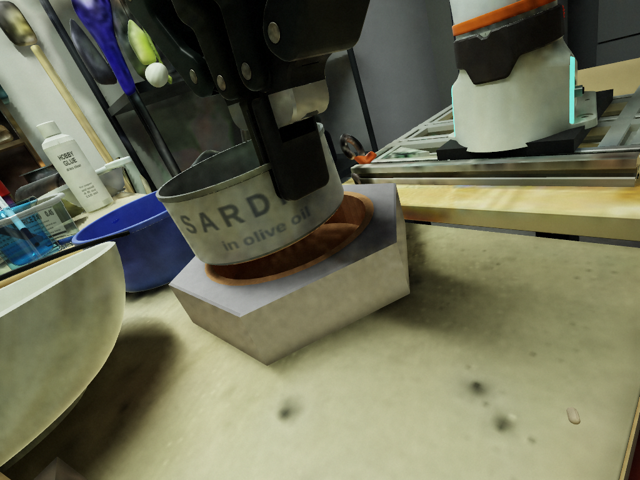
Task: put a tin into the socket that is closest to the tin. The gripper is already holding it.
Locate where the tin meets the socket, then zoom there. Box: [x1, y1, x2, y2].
[130, 80, 420, 370]
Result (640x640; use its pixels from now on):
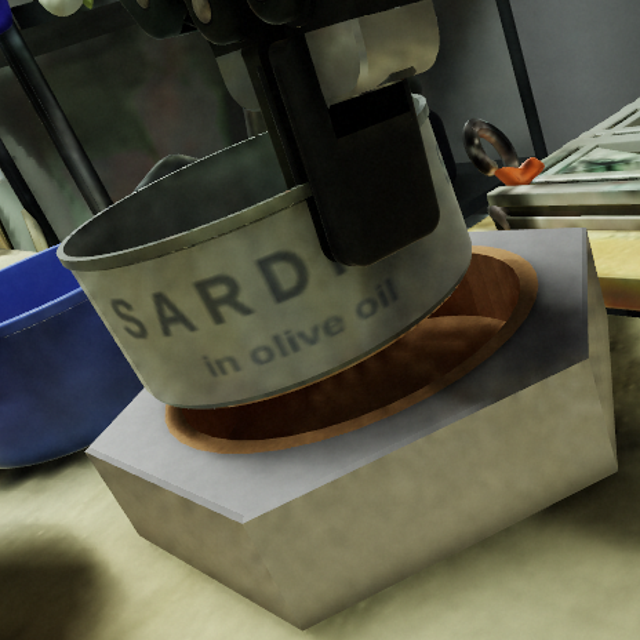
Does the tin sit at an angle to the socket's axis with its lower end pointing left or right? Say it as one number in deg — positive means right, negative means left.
1
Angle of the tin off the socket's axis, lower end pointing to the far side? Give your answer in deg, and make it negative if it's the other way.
1
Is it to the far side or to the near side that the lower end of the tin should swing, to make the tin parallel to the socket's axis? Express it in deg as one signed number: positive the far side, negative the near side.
-1
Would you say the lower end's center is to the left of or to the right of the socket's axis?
Left
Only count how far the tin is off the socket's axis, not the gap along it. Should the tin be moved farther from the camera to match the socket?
No
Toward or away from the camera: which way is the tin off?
Away from the camera
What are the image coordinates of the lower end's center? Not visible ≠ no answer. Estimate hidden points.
(310, 306)
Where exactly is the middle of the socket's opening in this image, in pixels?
(348, 331)
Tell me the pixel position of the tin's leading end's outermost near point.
(336, 376)
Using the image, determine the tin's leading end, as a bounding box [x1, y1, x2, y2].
[149, 228, 472, 411]
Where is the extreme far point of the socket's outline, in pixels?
(325, 282)
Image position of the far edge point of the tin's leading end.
(293, 260)
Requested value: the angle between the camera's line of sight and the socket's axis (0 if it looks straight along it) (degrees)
68°
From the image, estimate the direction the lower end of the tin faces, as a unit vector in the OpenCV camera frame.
[0.33, 0.83, 0.45]
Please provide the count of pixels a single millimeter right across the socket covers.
4.2
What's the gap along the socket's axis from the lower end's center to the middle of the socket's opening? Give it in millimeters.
7.8 mm
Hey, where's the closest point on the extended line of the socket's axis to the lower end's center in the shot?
(336, 302)
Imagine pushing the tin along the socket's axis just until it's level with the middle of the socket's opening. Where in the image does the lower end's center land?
(322, 335)
